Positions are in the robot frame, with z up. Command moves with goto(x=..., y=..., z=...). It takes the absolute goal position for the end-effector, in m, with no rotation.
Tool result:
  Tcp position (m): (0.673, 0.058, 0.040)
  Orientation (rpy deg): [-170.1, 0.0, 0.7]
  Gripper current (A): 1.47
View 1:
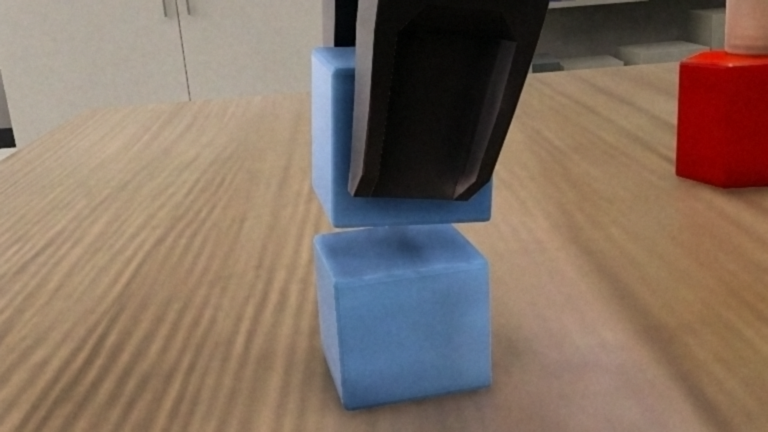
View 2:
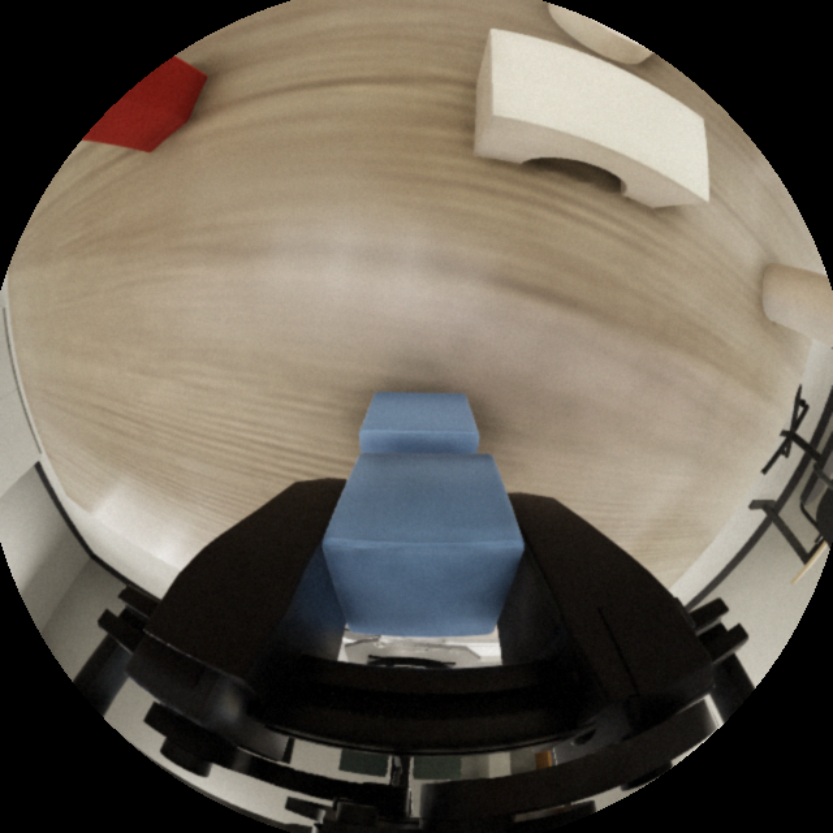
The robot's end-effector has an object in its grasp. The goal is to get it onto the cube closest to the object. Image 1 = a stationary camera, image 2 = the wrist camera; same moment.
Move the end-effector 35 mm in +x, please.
goto(x=0.708, y=0.058, z=0.040)
